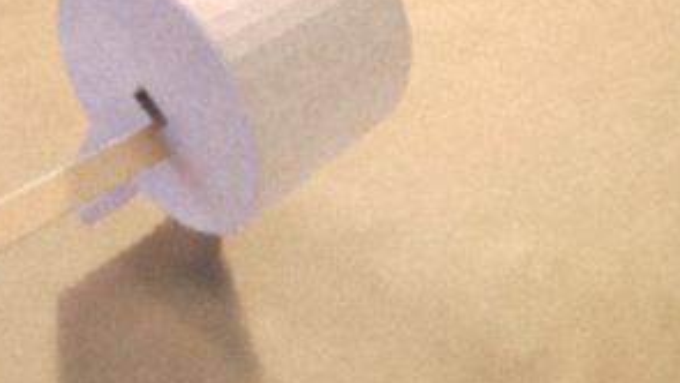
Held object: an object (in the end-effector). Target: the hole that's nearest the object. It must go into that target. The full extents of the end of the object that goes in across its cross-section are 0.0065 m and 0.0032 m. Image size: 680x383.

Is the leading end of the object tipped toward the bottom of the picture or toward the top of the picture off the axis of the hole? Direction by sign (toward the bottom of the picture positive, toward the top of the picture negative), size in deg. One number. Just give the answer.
1
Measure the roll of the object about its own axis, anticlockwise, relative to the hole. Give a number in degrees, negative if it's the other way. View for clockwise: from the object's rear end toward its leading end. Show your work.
Across its leading end, its midline runs from [148, 123] to [167, 156]
Matched to the hole, that would run from [146, 124] to [169, 155]
So it's rolled about 10° clockwise
Answer: -10
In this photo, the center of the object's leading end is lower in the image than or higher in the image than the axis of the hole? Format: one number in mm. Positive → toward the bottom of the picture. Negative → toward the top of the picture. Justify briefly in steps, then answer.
Leading end at [158, 140], hole at [150, 108]
Gap along the axis ≈ 0.5 mm
Pushed straight in, it lands at [160, 138]
Its miss has a component of 31.2 px toward the bottom of the picture
Scale that way ≈ 6.46 px/mm
Offset = 31.2 / 6.46 = 4.8 mm
Answer: 4.8
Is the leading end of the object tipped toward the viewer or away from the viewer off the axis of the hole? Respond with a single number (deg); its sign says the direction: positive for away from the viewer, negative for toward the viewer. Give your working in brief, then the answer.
If it were straight, the object would be seen about 64° from end-on
It's seen about 56° from end-on
Its rear end leans 64 - 56 = 8° toward the viewer, so its leading end points away from the viewer
Answer: 8
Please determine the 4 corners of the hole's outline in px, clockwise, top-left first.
[140, 83], [169, 122], [160, 132], [132, 94]
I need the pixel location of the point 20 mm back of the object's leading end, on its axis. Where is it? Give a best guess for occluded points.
[51, 200]
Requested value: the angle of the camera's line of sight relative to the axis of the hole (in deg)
63°
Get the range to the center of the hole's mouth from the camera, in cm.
11.4 cm
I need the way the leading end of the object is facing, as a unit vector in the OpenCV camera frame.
[0.56, -0.43, 0.71]
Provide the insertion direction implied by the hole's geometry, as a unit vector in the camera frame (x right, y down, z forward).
[0.63, -0.48, 0.61]
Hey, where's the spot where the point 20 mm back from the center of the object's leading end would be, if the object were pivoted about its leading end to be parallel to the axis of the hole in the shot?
[46, 207]
